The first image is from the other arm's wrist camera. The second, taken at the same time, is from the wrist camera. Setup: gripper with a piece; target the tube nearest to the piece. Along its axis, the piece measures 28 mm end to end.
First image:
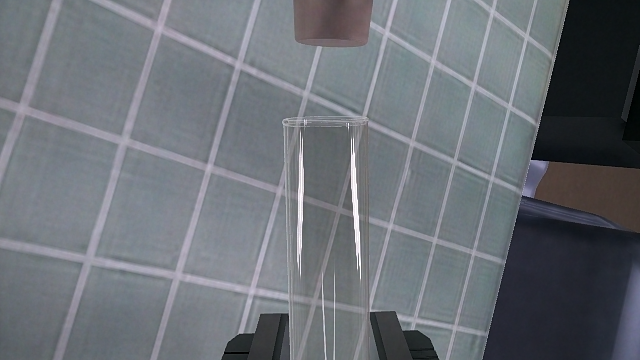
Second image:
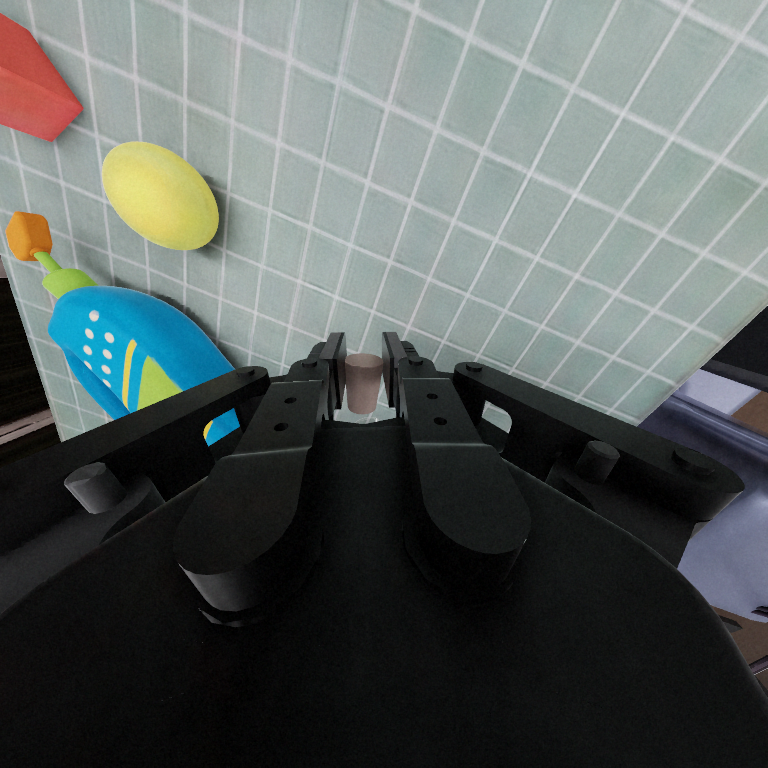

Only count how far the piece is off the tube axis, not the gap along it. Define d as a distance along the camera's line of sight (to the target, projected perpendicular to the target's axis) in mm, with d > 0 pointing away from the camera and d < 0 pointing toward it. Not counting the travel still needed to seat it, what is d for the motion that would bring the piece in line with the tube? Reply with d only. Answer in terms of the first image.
6.2

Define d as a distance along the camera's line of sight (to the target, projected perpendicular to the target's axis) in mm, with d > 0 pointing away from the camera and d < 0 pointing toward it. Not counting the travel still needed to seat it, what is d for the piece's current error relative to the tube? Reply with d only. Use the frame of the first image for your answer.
-6.2

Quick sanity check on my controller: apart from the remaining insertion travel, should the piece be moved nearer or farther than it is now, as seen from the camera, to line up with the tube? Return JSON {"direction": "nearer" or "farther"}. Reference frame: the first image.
{"direction": "farther"}

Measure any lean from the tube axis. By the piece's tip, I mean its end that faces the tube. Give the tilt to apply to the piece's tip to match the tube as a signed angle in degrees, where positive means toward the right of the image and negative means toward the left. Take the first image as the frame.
+4°

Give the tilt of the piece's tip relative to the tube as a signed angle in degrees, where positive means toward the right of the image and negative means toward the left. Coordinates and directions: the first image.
-4°

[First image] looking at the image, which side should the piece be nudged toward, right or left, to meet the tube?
left

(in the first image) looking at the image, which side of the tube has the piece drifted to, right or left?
right

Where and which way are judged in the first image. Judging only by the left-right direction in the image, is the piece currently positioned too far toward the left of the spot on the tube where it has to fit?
No

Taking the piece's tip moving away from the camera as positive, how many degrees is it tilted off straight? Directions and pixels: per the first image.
-3°

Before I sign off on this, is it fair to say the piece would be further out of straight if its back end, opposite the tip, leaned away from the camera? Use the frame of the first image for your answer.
Yes
